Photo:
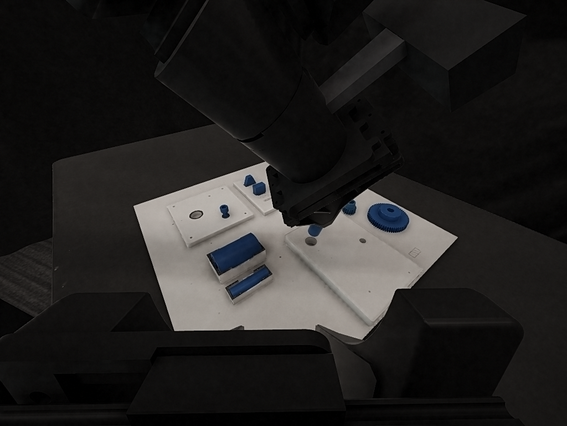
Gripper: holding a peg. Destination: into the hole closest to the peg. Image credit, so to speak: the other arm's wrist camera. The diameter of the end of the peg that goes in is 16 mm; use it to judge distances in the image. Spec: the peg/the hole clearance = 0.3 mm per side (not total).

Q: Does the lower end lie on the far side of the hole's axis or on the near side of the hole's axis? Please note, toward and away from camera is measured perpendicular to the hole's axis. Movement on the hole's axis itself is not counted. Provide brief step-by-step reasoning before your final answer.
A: Lower end at (313, 231), hole at (311, 241)
Gap along the axis ≈ 24.4 mm
Pushed straight in, it lands at (312, 243)
Its miss has a component of 2.5 px to the near side
Scale that way ≈ 0.54 px/mm
Offset = 2.5 / 0.54 = 4.6 mm
Answer: Near side

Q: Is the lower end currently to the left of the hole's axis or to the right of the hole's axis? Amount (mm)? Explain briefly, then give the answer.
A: Lower end at (313, 231), hole at (311, 241)
Gap along the axis ≈ 24.4 mm
Pushed straight in, it lands at (312, 243)
Its miss has a component of 1.3 px right
Scale that way ≈ 0.72 px/mm
Offset = 1.3 / 0.72 = 1.8 mm
Answer: 1.8 mm right
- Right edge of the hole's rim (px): (317, 241)
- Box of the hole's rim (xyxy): [305, 236, 316, 245]
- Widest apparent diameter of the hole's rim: 12 px
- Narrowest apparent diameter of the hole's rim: 9 px
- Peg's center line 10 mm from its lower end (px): (315, 227)
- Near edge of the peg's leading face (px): (312, 236)
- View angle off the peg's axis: 35 degrees
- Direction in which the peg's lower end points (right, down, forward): [-0.16, 0.58, 0.80]
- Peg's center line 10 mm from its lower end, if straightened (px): (314, 226)
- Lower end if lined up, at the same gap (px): (312, 228)
